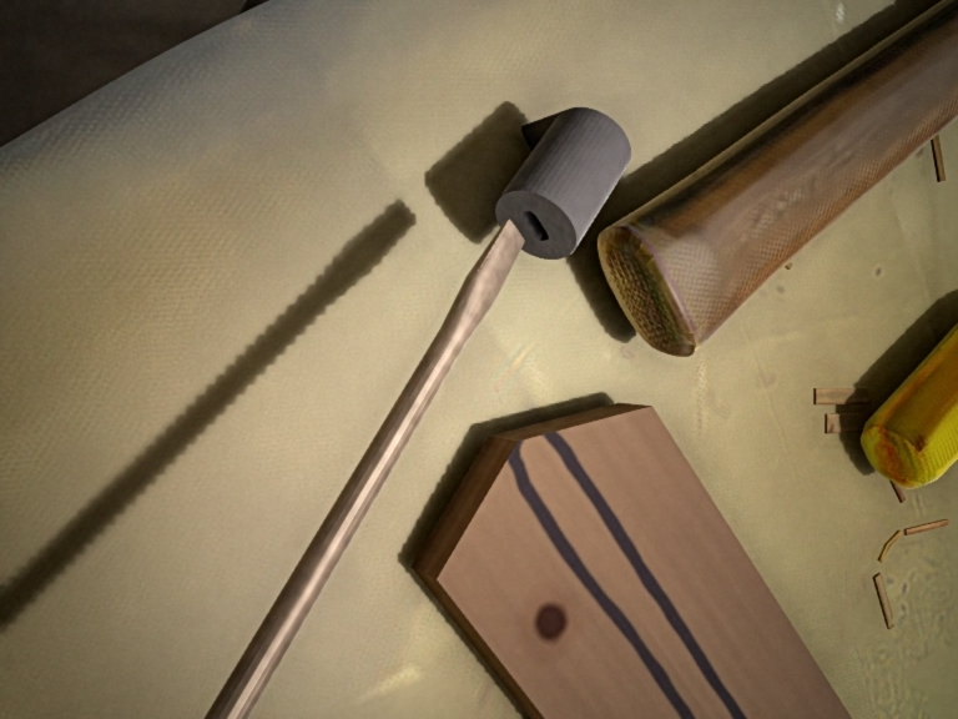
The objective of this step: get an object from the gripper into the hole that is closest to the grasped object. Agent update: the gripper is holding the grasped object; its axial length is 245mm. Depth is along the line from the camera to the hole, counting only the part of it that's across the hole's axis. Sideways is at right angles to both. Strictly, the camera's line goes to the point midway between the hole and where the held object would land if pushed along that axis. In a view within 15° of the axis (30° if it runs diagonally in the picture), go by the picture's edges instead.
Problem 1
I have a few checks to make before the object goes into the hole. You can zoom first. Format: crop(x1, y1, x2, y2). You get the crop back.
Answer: crop(440, 110, 630, 300)
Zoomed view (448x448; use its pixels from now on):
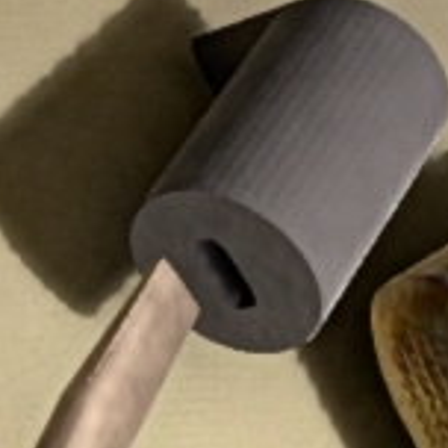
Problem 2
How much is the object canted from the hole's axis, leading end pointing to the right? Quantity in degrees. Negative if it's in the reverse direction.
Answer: -3
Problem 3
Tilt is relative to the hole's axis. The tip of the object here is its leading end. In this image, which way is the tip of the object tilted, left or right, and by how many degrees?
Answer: Left, 3 degrees
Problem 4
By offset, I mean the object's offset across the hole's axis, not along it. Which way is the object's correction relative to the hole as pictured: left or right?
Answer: Right
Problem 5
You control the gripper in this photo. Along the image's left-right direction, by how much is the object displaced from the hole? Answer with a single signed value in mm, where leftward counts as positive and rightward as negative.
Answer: +3.1 mm
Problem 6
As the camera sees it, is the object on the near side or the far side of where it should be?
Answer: the near side
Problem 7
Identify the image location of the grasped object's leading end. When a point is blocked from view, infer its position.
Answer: (177, 285)
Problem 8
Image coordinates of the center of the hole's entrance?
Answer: (224, 274)
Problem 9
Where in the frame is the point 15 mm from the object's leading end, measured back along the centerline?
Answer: (110, 398)
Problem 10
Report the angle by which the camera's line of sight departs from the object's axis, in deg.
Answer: 51°
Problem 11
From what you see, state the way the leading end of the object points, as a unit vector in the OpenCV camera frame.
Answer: [0.42, -0.74, 0.52]
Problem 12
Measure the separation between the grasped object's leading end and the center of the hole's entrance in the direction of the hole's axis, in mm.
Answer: 9.7 mm
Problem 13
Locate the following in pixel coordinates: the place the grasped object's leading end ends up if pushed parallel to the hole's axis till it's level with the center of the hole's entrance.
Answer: (223, 218)
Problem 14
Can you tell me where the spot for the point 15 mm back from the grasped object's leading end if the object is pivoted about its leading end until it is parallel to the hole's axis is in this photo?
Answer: (101, 395)
